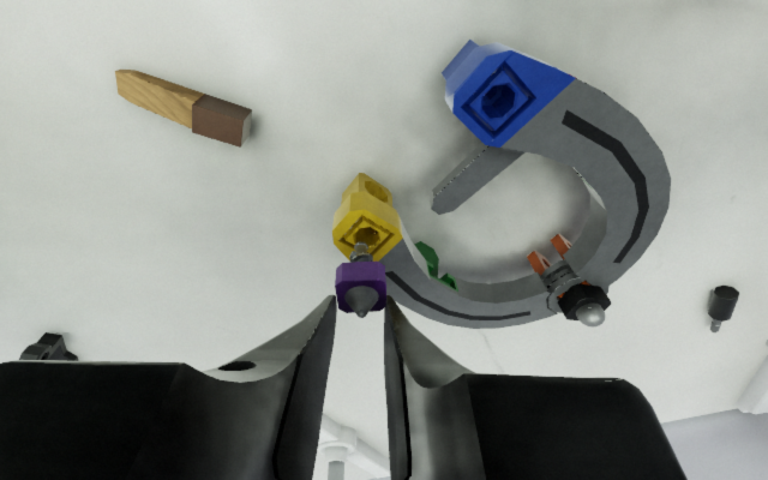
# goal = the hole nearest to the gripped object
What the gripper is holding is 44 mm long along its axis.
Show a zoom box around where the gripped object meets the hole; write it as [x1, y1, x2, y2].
[320, 190, 440, 310]
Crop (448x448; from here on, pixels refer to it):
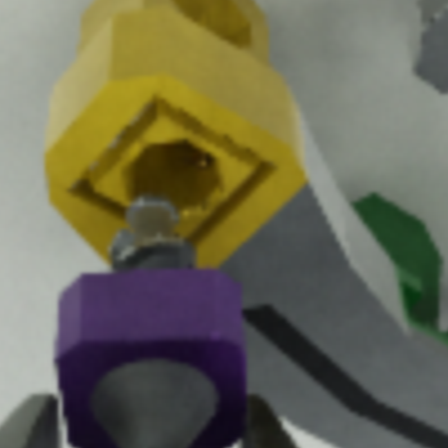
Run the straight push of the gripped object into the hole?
Not yet. Move the gripped object 2.8 mm right and 3.1 mm toward the camera. Then push it straight in.
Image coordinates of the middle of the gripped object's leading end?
(152, 204)
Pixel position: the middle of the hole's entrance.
(173, 180)
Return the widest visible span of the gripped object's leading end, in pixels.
46 px
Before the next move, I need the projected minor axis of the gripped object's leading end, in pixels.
35 px
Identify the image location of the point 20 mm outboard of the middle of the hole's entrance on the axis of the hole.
(173, 285)
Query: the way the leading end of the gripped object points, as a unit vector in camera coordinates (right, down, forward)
[-0.06, -0.65, 0.76]
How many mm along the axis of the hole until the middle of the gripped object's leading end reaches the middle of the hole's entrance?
1.5 mm
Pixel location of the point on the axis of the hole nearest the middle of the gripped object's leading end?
(173, 187)
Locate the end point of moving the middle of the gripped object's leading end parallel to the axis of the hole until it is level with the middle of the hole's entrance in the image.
(152, 197)
